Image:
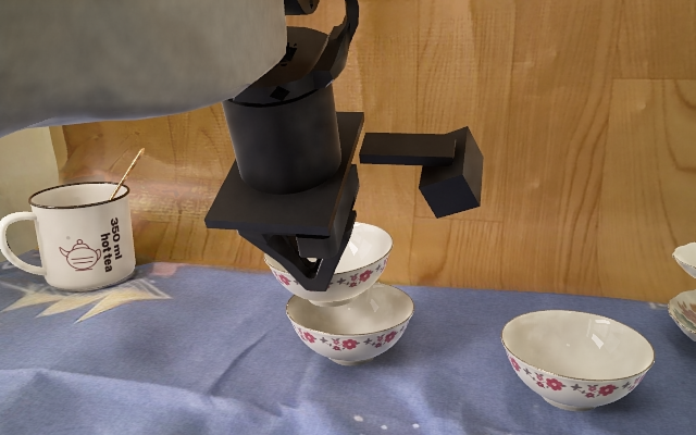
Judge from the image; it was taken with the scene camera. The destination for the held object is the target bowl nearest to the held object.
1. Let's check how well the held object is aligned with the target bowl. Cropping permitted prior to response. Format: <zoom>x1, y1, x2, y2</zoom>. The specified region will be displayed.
<zoom>180, 115, 500, 435</zoom>
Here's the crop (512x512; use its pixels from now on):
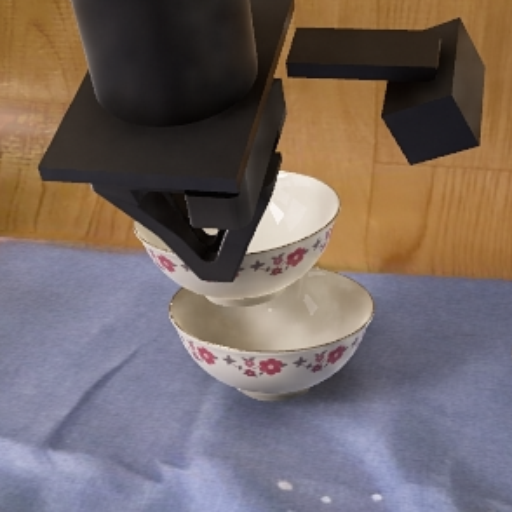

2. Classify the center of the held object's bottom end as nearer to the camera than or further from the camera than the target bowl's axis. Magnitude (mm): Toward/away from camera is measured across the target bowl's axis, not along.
Further, 9.3 mm

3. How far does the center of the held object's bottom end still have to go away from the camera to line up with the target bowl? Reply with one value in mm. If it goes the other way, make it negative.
-9.3

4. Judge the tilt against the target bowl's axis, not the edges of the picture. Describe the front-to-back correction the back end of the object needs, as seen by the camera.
Leaning away from the camera

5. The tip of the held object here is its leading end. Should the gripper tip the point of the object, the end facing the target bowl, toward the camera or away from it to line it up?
Toward the camera

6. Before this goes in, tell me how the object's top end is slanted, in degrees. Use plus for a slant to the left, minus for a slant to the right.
+4.6°

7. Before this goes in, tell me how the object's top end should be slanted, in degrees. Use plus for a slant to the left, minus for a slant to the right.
-4.6°

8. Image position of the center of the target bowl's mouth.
[271, 303]

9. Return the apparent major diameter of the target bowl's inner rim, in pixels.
198 px

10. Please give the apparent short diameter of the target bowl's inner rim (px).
85 px

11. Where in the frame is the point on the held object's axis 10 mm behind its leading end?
[243, 266]

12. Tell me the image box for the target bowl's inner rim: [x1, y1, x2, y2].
[172, 264, 370, 350]

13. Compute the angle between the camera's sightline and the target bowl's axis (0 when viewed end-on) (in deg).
64.8 degrees

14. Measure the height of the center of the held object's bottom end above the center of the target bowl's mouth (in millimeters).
4.6 mm

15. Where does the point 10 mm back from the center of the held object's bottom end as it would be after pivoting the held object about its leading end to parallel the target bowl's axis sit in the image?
[245, 265]

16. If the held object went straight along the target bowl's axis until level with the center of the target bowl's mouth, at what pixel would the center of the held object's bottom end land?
[245, 295]
